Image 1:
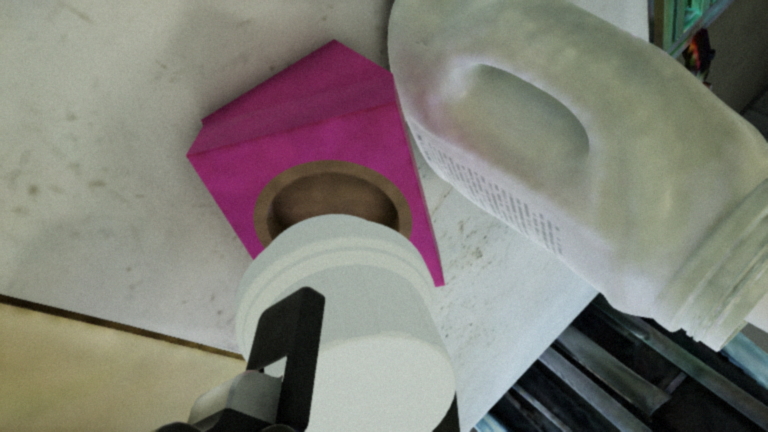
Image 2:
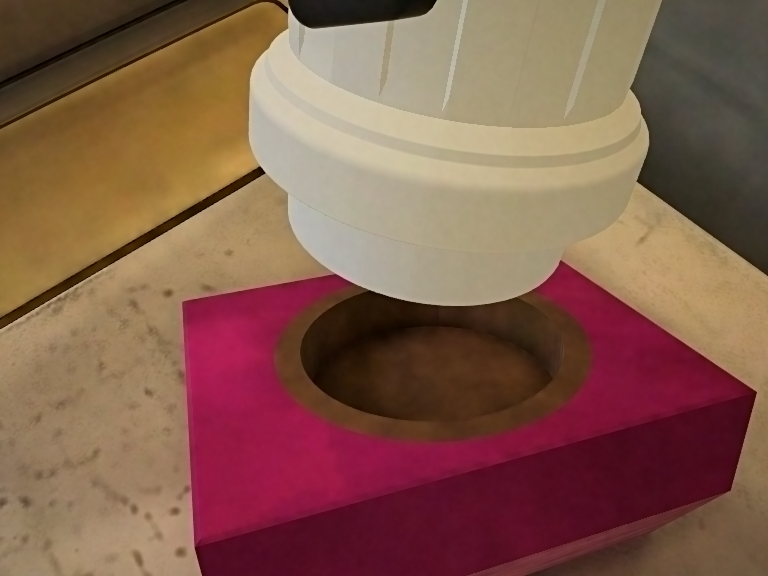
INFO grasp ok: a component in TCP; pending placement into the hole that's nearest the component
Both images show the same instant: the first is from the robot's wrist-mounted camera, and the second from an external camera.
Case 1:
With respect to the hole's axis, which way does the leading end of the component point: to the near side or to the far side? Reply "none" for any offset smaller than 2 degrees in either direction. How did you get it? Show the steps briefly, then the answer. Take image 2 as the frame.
If it were straight, the component would be seen about 70° from end-on
It's seen about 59° from end-on
Its back end leans 70 - 59 = 11° to the near side, so its leading end points to the far side
Answer: far side

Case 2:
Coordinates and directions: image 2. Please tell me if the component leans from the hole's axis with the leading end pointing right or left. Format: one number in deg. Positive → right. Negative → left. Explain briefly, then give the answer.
Leading end at [426, 217]
30 mm back along its center line: [453, 77]
If it were straight, that would be at [422, 67]
The difference has a component of 29.5 px right
At about 5.42 px/mm, that's 29.5 / 5.42 = 5.4 mm
Its back end leans asin(5.4 / 30) = 10° that way, so its leading end points left
Answer: -10
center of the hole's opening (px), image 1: [333, 226]
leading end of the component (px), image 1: [330, 275]
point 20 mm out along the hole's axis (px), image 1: [331, 257]
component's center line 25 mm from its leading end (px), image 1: [340, 317]
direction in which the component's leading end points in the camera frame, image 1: [-0.25, -0.49, 0.84]
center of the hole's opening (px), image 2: [429, 338]
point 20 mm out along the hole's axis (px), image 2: [428, 260]
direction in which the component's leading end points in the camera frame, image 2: [-0.12, 0.77, 0.62]
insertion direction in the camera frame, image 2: [0.05, 0.89, 0.44]
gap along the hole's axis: 30.0 mm
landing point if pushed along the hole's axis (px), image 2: [428, 339]
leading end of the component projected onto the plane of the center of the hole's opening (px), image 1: [334, 227]
